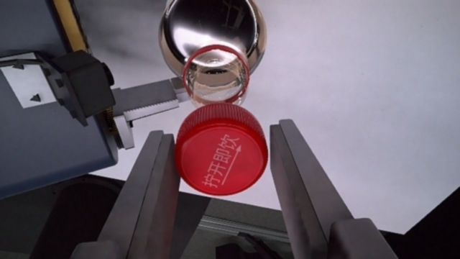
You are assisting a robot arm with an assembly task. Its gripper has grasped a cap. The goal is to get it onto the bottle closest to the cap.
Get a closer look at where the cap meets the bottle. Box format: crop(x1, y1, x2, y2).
crop(100, 0, 310, 210)
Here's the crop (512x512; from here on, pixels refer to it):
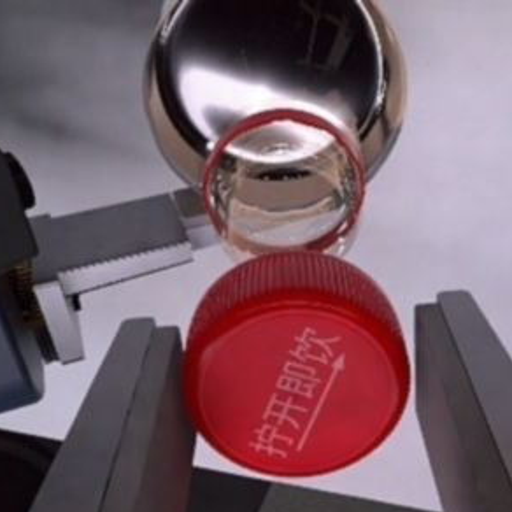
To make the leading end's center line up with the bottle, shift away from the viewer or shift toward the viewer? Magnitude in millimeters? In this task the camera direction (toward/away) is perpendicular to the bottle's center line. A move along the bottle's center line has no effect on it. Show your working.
Leading end at (295, 344), bottle at (287, 225)
Gap along the axis ≈ 32.3 mm
Pushed straight on, it lands at (285, 228)
Its miss has a component of 2.5 px away from the viewer
Scale that way ≈ 4.96 px/mm
Offset = 2.5 / 4.96 = 0.5 mm
Final answer: toward, 0.5 mm
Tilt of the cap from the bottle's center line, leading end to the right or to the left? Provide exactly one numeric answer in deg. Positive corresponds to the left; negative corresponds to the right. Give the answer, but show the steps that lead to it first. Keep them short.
Leading end at (295, 344)
10 mm back along its center line: (296, 384)
If it were straight, that would be at (298, 393)
The difference has a component of 1.2 px to the left
At about 7.7 px/mm, that's 1.2 / 7.7 = 0.2 mm
Its tail end leans asin(0.2 / 10) = 1° that way, so its leading end points to the right
Final answer: -1
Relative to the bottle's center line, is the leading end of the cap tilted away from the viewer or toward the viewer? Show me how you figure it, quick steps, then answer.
Leading end at (295, 344)
10 mm back along its center line: (296, 384)
If it were straight, that would be at (298, 393)
The difference has a component of 8.3 px toward the viewer
At about 5.66 px/mm, that's 8.3 / 5.66 = 1.5 mm
Its tail end leans asin(1.5 / 10) = 9° that way, so its leading end points away from the viewer
Final answer: away
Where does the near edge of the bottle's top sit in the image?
(281, 158)
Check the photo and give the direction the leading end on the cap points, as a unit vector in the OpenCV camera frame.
[-0.05, -0.48, 0.87]
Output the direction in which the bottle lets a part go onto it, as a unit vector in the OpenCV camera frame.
[-0.07, -0.60, 0.79]
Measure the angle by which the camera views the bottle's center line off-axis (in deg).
30°
